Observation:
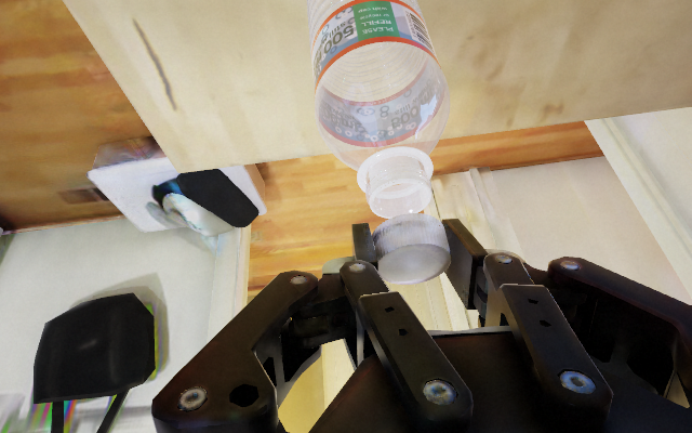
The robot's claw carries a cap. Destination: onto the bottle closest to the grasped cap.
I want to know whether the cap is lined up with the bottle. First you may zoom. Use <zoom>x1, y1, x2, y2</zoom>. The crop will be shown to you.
<zoom>340, 170, 470, 300</zoom>
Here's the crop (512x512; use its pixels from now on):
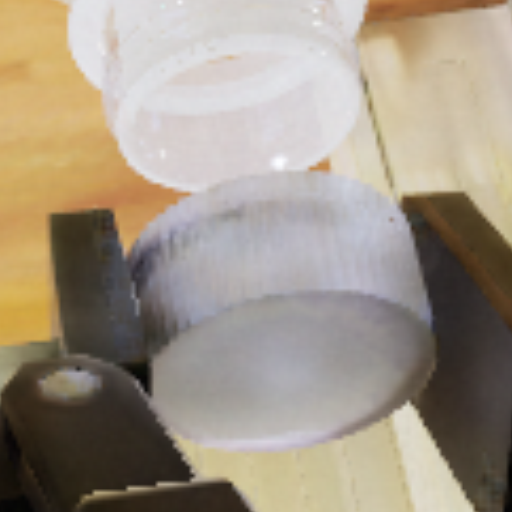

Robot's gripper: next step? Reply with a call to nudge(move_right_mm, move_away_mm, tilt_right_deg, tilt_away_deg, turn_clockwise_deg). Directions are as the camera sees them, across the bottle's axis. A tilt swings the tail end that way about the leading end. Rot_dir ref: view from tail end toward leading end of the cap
nudge(0.1, -12.0, 0, 5, 0)
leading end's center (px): (265, 260)
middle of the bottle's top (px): (238, 123)
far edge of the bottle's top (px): (252, 190)
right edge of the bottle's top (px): (361, 98)
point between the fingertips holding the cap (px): (253, 284)
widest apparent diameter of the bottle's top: 246 px
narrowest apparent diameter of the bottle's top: 143 px
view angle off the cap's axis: 54°
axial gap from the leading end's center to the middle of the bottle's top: 9.3 mm
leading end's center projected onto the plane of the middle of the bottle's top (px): (250, 187)
